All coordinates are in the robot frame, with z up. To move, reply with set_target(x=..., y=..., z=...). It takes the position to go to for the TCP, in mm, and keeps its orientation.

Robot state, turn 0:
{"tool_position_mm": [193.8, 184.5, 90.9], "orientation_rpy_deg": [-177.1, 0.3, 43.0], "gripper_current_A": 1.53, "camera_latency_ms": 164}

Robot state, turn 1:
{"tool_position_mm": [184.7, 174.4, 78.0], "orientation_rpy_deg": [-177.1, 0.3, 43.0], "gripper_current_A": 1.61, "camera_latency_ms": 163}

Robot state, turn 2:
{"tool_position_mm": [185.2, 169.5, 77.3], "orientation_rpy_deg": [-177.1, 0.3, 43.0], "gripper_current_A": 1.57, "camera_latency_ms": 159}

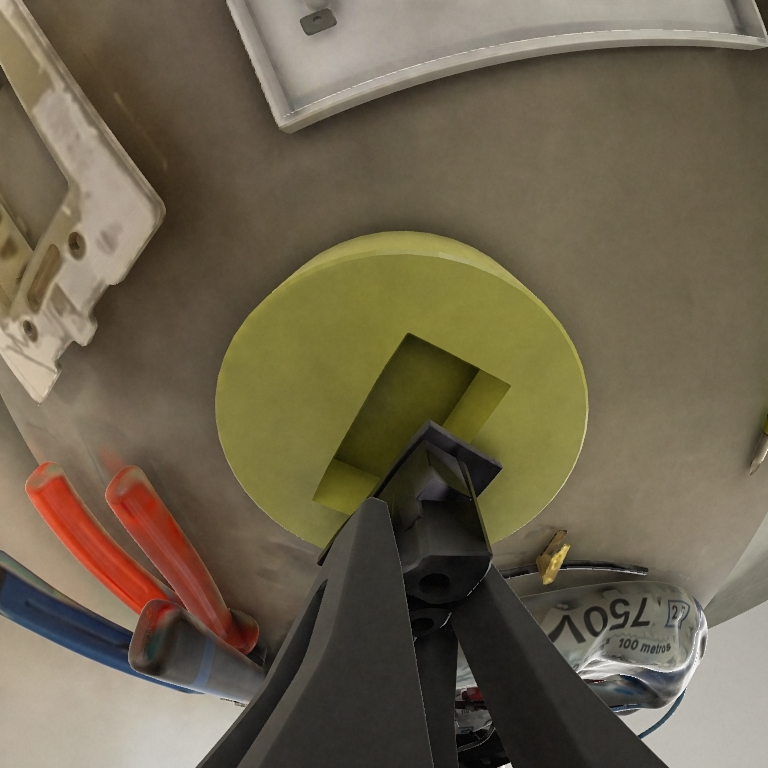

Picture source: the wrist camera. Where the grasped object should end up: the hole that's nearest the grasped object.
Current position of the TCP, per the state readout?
[185.2, 169.5, 77.3]
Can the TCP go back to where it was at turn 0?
set_target(x=193.8, y=184.5, z=90.9)
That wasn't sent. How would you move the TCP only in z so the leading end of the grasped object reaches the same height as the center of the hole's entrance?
set_target(x=185.2, y=169.5, z=73.4)
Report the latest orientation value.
[-177.1, 0.3, 43.0]
